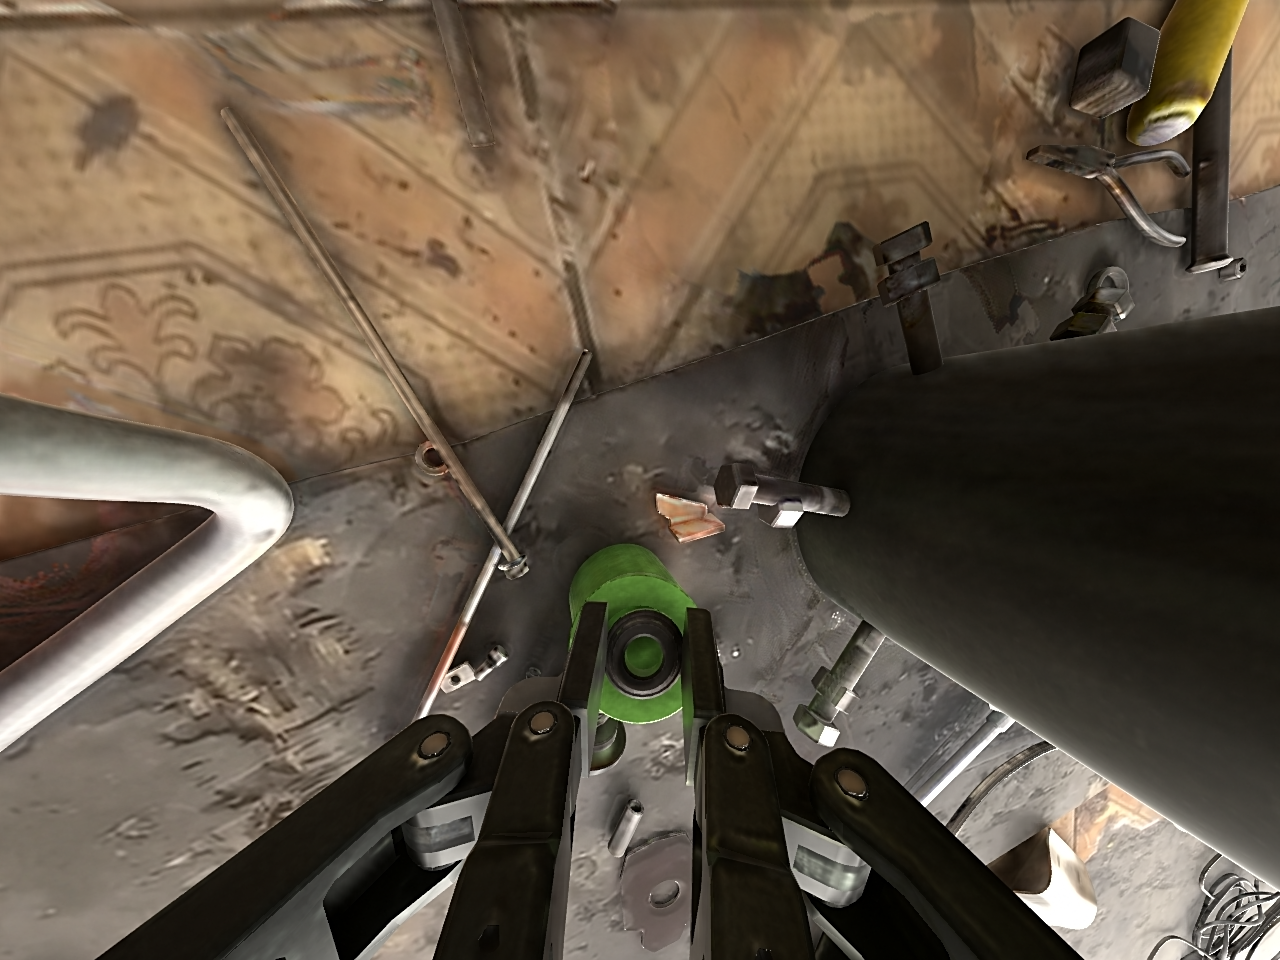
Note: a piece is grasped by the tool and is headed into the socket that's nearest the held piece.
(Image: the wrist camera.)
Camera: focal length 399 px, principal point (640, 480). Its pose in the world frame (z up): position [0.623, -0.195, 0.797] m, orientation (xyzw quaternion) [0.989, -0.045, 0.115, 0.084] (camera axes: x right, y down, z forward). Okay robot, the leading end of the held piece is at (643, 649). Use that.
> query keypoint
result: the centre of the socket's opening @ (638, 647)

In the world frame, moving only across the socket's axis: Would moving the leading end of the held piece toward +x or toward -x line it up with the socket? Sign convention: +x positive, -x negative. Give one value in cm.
-0.17
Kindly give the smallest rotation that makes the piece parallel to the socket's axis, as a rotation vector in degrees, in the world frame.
[3, 0, 1]
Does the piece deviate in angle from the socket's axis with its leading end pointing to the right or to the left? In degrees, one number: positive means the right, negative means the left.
0
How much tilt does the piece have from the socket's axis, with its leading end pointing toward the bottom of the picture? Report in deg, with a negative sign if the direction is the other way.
3
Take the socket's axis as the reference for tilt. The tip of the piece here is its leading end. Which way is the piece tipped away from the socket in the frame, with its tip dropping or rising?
dropping
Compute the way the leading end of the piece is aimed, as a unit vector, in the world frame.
[0.21, -0.39, -0.90]
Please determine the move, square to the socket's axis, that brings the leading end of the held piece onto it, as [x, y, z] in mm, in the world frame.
[-1.7, 0.1, -0.4]
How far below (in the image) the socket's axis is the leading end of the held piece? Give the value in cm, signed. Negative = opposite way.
0.00
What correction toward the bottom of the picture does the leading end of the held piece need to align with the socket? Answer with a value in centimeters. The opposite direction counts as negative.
0.00
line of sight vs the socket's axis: 13°
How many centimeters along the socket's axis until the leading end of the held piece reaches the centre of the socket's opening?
Hard to tell when looking along the axis: roughly 0.00 to 0.60 cm. A look from the side would help.
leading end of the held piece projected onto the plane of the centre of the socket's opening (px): (644, 647)
